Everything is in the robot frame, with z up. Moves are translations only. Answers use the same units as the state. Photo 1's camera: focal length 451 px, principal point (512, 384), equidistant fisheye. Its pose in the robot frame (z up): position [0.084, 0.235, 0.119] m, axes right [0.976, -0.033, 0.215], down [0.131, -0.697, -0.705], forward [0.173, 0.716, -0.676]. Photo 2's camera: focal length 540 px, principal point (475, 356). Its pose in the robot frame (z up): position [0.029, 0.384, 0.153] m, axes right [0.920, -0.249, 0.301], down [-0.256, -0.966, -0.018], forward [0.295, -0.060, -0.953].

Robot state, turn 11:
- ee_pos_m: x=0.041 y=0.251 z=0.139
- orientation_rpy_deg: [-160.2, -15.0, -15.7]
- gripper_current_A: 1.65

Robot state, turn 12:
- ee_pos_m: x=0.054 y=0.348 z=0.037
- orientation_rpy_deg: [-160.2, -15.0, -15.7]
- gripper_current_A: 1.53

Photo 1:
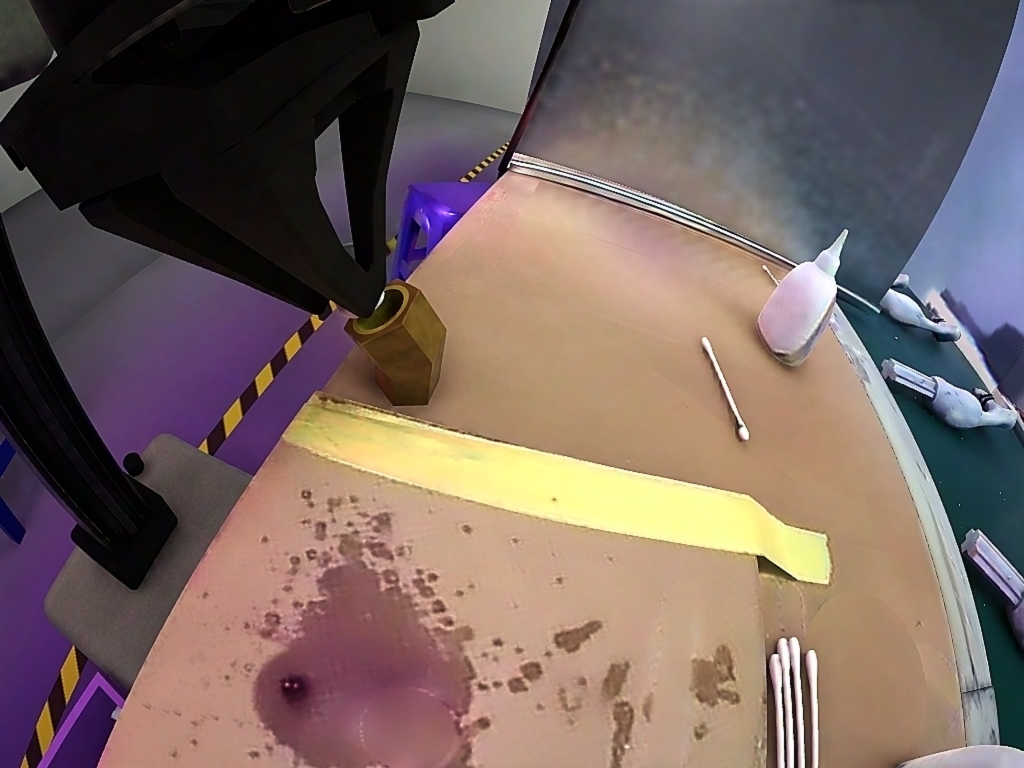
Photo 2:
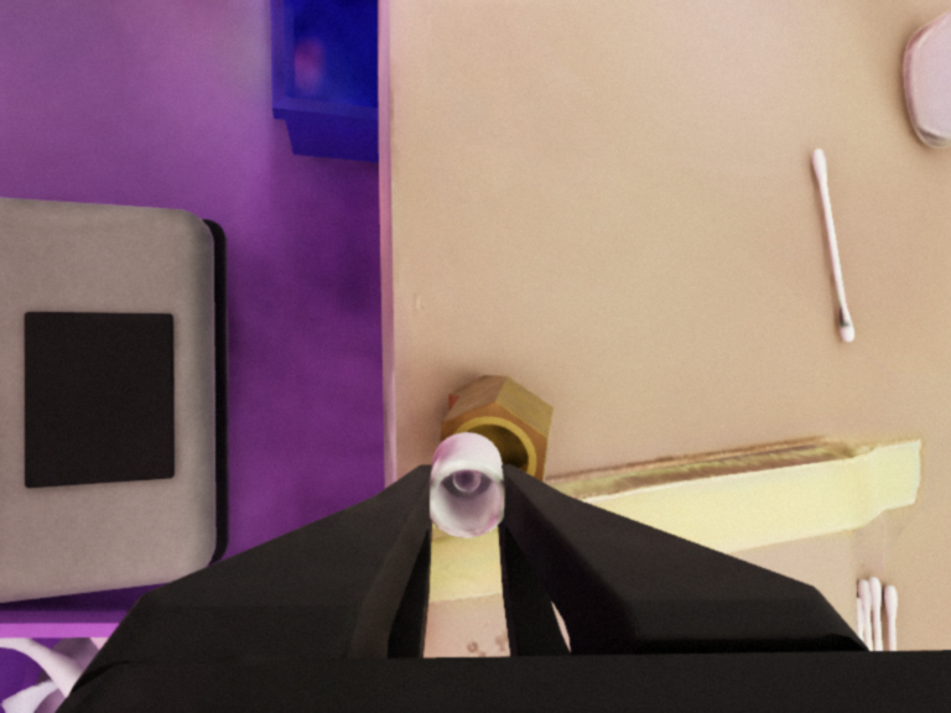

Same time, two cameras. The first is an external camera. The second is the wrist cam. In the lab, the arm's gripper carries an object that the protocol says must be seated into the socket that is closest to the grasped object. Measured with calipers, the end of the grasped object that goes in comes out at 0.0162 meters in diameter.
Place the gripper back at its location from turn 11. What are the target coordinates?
x=0.041 y=0.251 z=0.139

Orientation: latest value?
[-160.2, -15.0, -15.7]

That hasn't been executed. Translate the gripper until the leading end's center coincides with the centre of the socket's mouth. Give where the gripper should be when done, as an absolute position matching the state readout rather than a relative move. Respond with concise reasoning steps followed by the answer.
Now at x=0.054 y=0.348 z=0.037
Move by x=0.006 y=-0.001 z=-0.001
x: 0.054 + 0.006 = 0.060
y: 0.348 - 0.001 = 0.347
z: 0.037 - 0.001 = 0.036
Answer: x=0.060 y=0.347 z=0.036
